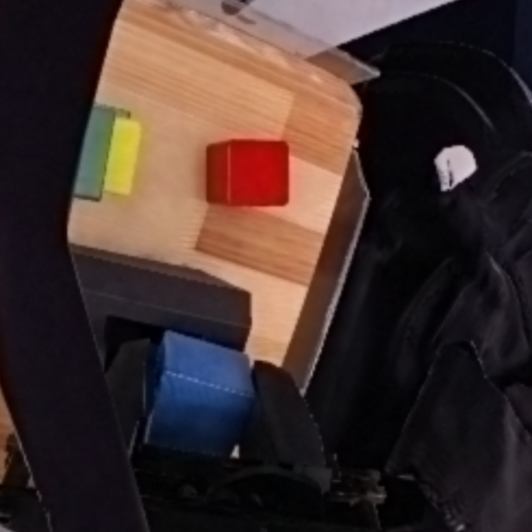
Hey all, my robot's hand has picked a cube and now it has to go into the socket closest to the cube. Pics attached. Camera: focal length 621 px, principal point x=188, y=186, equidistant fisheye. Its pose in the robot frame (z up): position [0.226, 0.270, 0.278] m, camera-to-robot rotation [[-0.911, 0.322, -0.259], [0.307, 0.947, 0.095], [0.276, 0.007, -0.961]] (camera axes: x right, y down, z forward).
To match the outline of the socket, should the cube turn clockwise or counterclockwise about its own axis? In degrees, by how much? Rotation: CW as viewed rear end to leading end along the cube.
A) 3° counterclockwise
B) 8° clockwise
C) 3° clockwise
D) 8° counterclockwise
D
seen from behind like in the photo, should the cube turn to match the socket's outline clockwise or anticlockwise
anticlockwise
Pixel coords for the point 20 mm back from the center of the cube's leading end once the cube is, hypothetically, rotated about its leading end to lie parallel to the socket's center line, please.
x=188, y=414
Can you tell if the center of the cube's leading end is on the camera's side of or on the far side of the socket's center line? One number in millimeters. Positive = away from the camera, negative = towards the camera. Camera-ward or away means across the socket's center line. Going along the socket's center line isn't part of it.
-5.9
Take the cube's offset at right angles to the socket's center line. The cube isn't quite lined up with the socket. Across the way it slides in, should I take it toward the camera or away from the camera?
away
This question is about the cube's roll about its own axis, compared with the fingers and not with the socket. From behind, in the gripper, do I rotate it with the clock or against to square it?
against
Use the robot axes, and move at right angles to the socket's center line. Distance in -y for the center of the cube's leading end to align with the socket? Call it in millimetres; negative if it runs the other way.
2.8
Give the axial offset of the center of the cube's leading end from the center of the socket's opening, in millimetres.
10.3
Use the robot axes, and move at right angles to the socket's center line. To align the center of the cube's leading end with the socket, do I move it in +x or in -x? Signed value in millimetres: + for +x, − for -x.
15.7
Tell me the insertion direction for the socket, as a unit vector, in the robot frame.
[-0.42, -0.17, -0.89]
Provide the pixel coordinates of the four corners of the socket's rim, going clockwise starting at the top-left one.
x=106, y=313, x=205, y=336, x=186, y=411, x=94, y=390
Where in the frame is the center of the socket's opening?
x=147, y=365
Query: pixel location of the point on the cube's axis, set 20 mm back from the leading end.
x=195, y=406
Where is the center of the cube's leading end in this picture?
x=193, y=377
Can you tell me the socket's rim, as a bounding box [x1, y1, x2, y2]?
[94, 313, 205, 411]
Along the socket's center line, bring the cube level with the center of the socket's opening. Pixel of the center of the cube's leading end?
x=196, y=360
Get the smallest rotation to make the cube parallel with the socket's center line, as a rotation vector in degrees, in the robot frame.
[-6, 8, 1]
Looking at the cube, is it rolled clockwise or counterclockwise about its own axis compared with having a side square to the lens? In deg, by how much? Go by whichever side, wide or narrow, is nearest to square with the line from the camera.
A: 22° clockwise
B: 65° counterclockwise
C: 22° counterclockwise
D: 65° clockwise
A
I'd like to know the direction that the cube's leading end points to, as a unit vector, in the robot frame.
[-0.30, -0.06, -0.95]
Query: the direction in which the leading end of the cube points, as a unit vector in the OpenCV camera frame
[-0.01, -0.16, 0.99]
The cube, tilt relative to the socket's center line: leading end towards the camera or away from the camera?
Away
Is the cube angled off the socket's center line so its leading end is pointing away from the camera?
Yes
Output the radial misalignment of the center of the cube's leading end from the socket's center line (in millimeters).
17.4
